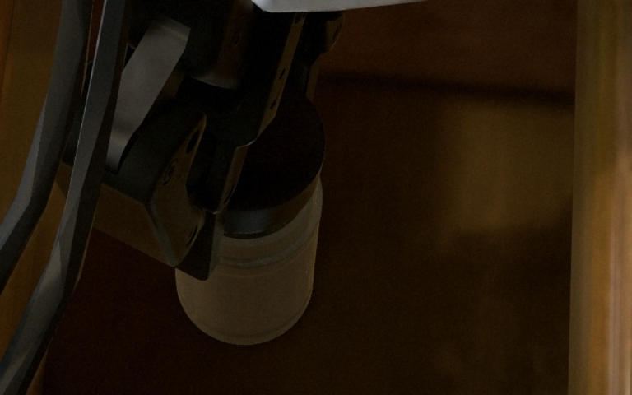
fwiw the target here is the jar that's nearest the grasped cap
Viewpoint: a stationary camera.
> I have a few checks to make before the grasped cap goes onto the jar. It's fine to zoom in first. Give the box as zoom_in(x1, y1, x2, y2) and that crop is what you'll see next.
zoom_in(80, 50, 340, 310)
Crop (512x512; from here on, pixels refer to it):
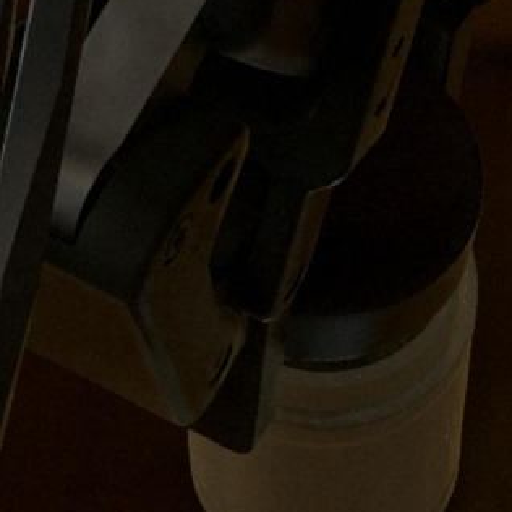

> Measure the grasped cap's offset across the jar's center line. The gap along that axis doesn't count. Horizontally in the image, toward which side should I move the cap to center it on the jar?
The right.

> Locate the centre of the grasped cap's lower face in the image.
x=305, y=216

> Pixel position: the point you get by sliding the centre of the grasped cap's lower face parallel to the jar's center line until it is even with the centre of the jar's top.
x=306, y=243

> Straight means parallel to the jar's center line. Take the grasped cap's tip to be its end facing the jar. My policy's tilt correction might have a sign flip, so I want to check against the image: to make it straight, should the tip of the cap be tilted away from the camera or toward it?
The tip should be tilted away from the camera.

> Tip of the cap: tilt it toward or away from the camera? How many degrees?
Away, 11°

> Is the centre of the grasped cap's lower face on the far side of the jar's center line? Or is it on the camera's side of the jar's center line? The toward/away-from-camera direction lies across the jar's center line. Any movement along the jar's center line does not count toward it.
far side

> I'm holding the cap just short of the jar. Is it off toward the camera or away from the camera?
It's off away from the camera.

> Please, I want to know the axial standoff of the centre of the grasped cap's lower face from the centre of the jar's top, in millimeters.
9.6

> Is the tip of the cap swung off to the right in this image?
No.
